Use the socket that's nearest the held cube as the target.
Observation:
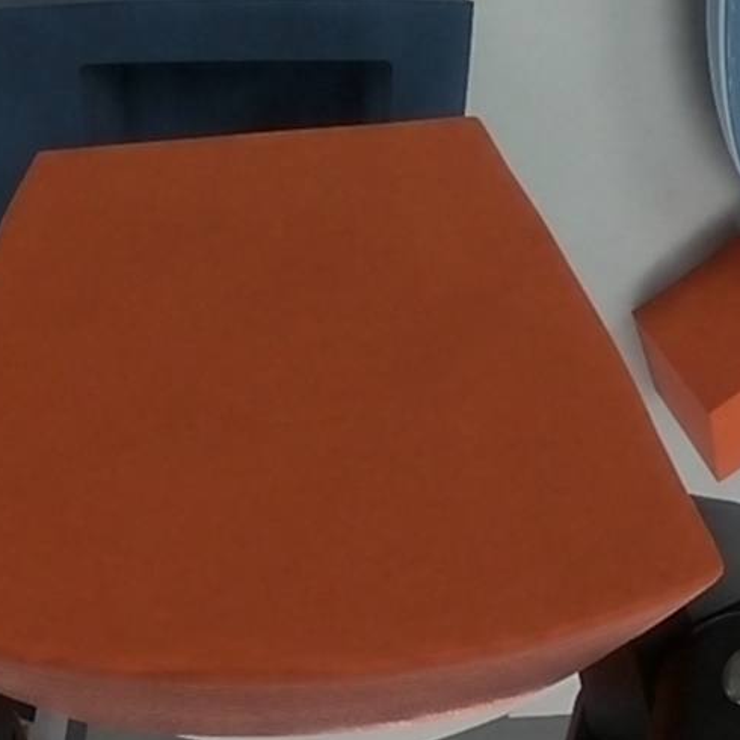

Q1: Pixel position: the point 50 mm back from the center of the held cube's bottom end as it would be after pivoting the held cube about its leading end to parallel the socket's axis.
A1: (282, 597)

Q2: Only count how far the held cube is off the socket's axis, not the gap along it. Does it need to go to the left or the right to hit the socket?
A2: left

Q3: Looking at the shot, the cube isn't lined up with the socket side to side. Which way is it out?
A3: Right

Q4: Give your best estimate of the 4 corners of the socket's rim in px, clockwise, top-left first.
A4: (77, 64), (393, 60), (373, 331), (115, 331)

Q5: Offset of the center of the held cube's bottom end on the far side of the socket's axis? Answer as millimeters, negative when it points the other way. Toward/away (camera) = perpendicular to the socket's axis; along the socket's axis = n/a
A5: -1

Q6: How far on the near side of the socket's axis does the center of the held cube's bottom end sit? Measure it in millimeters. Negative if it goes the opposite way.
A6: +1

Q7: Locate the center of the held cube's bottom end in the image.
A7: (274, 302)

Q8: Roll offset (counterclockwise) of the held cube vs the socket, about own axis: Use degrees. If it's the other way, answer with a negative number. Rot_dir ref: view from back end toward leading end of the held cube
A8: +5

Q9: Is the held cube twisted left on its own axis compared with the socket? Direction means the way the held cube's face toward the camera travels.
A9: Yes

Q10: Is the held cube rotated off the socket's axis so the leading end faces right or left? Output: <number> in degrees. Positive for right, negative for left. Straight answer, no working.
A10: -1

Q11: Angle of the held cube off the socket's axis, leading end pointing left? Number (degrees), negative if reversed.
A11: +1

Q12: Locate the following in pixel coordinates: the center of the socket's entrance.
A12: (237, 213)

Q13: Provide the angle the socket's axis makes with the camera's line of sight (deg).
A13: 28°

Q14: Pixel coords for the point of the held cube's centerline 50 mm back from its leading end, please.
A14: (285, 622)

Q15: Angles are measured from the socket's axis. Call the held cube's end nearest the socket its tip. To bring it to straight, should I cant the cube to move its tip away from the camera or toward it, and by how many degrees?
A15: Tip away from the camera, 10°

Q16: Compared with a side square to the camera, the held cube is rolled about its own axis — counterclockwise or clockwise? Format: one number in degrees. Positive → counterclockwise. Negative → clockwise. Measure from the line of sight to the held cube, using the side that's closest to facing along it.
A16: +4

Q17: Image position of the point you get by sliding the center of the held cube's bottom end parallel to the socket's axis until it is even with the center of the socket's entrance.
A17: (272, 210)
